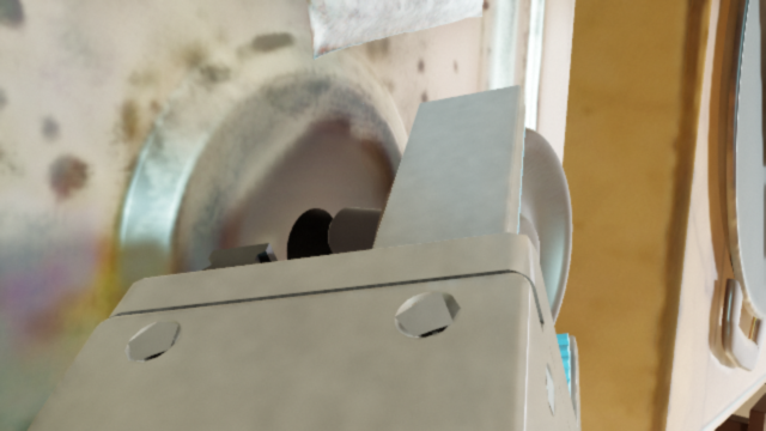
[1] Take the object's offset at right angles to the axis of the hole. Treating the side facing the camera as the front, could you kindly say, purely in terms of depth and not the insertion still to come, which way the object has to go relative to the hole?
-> Toward the front
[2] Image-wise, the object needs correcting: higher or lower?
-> Lower
